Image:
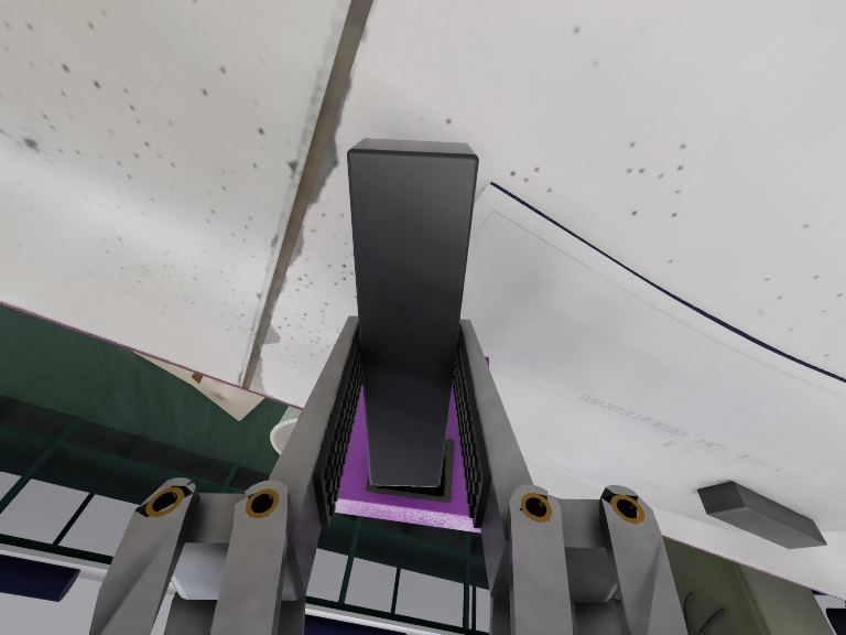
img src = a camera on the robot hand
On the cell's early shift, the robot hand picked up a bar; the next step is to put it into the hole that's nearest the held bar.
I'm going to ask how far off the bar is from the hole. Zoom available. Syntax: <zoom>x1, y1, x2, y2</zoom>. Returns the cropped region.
<zoom>160, 225, 570, 635</zoom>
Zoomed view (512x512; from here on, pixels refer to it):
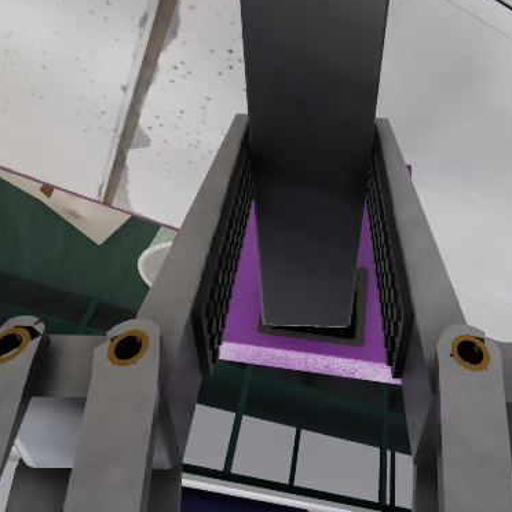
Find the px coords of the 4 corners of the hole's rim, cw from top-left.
(279, 262), (360, 272), (356, 339), (265, 327)
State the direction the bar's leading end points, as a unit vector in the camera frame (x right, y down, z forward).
[-0.04, 0.84, 0.55]
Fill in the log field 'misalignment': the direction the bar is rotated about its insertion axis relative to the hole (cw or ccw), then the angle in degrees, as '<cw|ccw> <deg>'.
ccw 6
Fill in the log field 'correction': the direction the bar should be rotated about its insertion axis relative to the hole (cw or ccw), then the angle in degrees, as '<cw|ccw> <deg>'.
cw 6
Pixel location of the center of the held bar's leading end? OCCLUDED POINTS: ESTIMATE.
(307, 298)
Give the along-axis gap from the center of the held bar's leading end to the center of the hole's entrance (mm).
18.2
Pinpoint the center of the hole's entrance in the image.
(315, 298)
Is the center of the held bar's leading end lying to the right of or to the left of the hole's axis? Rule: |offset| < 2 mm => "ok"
left
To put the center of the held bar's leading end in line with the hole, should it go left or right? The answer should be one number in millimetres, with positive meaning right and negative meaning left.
+3.4
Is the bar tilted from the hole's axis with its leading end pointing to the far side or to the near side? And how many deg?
12° to the near side
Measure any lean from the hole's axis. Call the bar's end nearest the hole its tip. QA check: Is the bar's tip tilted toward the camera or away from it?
The tip is tilted 12° toward the camera.
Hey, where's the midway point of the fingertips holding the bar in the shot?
(311, 145)
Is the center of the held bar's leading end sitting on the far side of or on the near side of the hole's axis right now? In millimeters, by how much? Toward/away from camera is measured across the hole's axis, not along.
7.0 mm to the near side
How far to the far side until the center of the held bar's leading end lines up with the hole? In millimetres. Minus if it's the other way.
+7.0
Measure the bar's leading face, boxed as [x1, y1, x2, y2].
[262, 271, 350, 328]
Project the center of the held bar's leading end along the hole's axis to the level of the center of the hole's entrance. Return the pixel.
(308, 314)
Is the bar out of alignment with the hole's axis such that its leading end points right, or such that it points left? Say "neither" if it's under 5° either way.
neither
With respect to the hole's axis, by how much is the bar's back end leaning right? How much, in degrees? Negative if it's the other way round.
+1
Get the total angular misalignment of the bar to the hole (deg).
13
